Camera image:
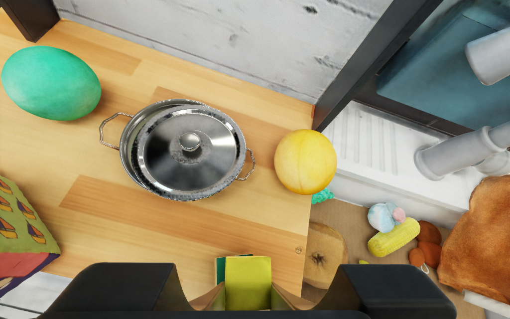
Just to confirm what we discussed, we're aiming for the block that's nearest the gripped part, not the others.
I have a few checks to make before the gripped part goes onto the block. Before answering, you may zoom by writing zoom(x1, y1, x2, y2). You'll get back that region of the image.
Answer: zoom(200, 209, 310, 319)
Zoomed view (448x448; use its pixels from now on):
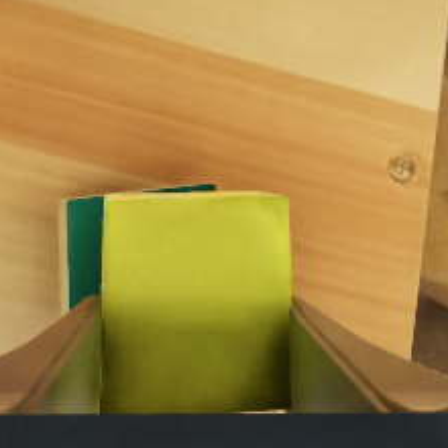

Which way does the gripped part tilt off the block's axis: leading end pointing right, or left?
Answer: Right

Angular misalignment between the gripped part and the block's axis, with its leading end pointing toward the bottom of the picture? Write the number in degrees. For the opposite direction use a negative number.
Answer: -2

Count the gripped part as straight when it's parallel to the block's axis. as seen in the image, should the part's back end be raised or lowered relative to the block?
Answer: it should be raised.

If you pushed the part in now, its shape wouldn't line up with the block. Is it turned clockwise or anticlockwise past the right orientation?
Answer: It's turned clockwise past it.

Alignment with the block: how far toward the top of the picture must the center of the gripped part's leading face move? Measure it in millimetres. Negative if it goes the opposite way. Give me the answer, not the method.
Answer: 1

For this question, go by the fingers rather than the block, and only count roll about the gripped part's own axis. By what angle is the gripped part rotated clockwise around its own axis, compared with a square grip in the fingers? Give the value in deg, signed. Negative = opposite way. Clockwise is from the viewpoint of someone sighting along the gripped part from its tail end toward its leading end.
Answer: -1

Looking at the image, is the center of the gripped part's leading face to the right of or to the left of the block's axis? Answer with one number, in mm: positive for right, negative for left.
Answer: 6

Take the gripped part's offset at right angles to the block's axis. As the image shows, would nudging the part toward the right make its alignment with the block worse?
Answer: Yes
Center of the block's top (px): (147, 275)
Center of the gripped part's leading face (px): (182, 279)
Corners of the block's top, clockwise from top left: (66, 198), (217, 182), (232, 356), (69, 380)
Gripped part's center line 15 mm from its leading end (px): (190, 290)
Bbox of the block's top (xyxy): [66, 182, 232, 380]
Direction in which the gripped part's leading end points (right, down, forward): [-0.14, 0.38, 0.92]

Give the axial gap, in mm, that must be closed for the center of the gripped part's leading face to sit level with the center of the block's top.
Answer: Hard to tell from nearly end-on: probably 0 to 13 mm. A look from the side would help.
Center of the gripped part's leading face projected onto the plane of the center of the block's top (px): (180, 278)
